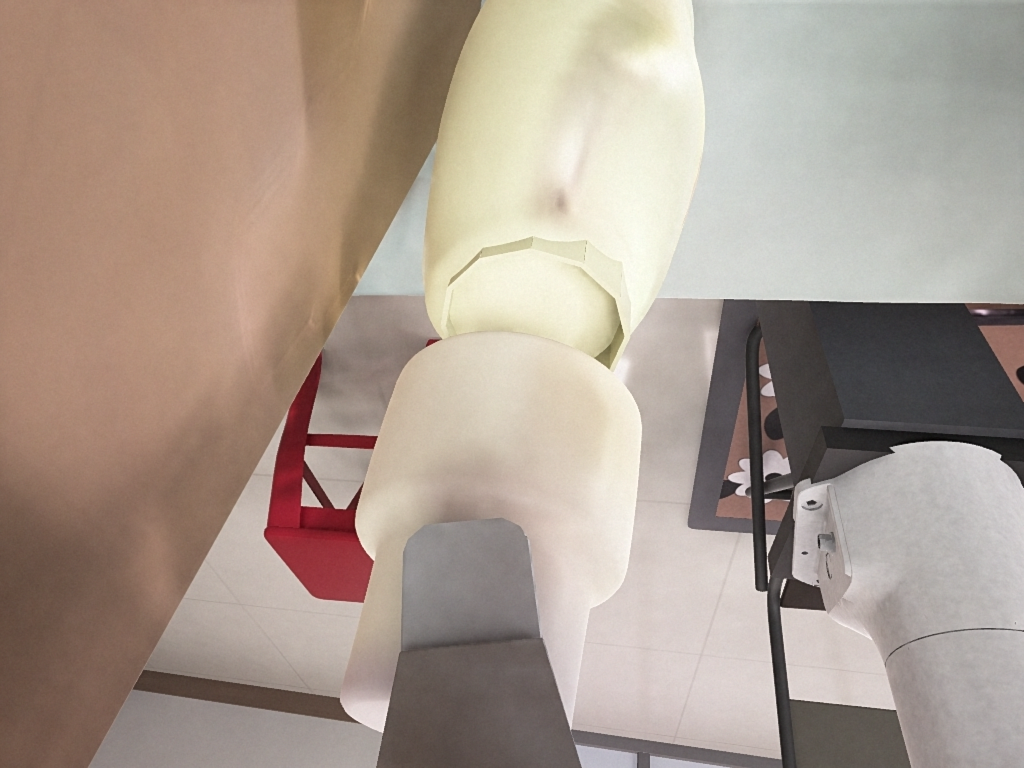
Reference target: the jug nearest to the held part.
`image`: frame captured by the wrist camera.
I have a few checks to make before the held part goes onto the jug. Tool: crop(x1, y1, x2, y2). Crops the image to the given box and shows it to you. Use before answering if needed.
crop(300, 130, 710, 540)
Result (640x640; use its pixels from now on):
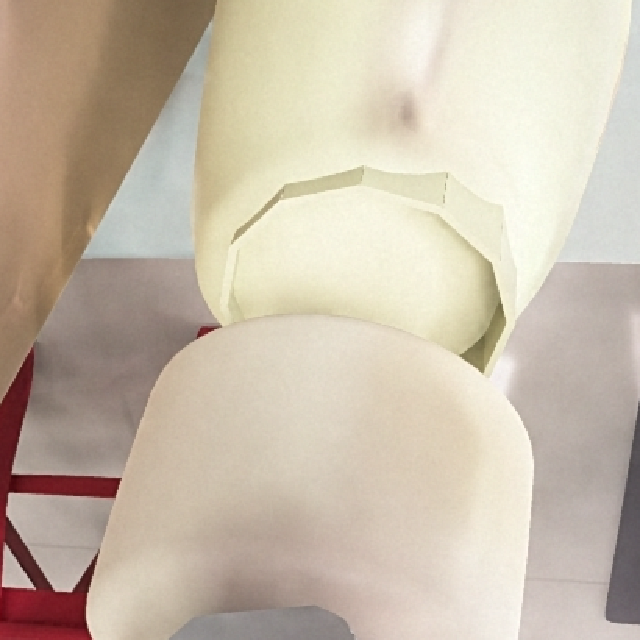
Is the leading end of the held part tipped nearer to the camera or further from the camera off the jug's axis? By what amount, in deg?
Nearer, 4.6°
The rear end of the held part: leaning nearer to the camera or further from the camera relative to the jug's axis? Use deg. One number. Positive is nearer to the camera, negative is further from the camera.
-4.6
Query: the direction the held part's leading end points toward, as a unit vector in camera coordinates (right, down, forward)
[0.17, -0.75, 0.64]
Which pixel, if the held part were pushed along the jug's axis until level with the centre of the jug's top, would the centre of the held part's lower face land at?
[364, 315]
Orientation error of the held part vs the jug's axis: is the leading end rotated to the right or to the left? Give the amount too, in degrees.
Right, 0.4°
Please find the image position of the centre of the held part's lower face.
[338, 447]
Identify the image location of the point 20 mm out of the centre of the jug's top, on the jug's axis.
[348, 394]
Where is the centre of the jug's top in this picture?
[364, 314]
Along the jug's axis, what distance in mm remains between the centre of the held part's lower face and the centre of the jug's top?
31.3 mm
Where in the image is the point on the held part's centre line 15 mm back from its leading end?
[321, 530]
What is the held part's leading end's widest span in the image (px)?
386 px
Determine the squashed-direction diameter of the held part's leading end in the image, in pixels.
235 px
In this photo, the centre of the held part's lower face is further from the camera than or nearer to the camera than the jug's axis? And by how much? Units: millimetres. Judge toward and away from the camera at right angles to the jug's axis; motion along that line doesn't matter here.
Further, 0.2 mm
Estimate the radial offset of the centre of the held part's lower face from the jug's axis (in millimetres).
0.2 mm
